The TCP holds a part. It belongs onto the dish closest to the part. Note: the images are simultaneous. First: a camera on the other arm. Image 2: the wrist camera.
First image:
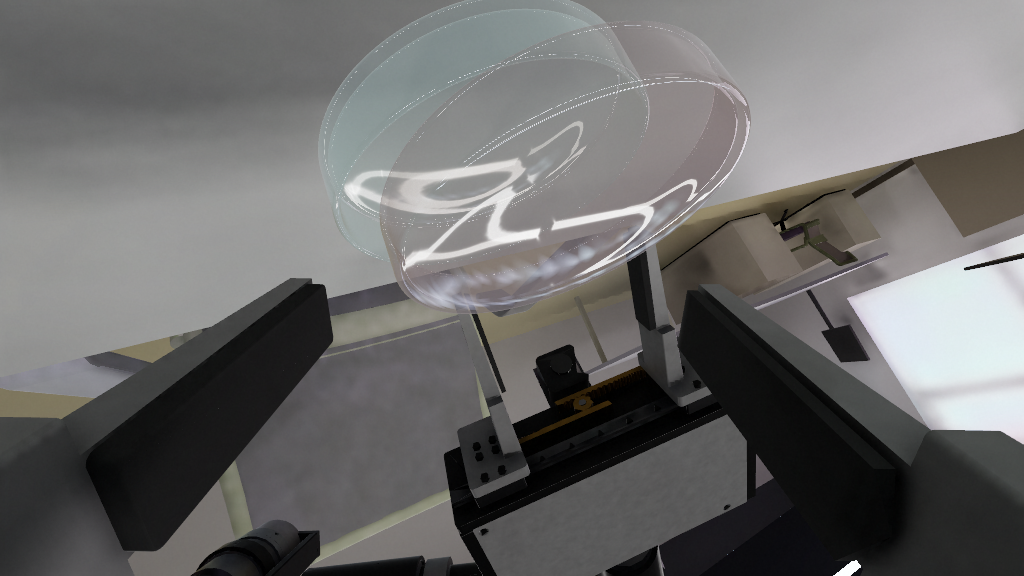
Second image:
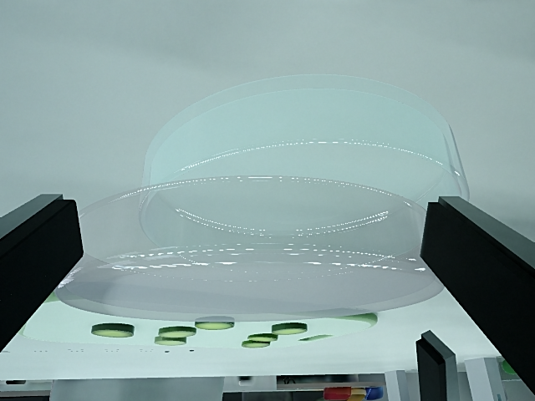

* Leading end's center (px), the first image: [552, 188]
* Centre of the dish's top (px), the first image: [500, 190]
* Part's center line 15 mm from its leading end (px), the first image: [572, 228]
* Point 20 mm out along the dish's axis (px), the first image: [523, 246]
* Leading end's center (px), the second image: [252, 248]
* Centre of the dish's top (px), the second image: [300, 230]
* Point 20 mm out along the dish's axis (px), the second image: [305, 293]
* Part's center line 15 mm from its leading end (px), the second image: [253, 297]
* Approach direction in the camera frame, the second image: [-0.03, -0.89, 0.44]
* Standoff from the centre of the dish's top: 5.4 mm
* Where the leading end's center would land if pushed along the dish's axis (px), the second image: [252, 232]
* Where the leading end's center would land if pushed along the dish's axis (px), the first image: [545, 174]
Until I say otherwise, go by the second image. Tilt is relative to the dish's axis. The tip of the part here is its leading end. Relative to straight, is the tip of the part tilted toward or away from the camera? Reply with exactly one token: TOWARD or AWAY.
TOWARD
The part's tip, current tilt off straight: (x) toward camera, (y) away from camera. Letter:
x
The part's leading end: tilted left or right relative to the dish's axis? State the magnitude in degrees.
Right, 1°
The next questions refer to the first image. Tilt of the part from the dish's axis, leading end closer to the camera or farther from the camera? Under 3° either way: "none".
Farther
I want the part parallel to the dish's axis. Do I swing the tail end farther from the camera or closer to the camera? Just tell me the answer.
Farther
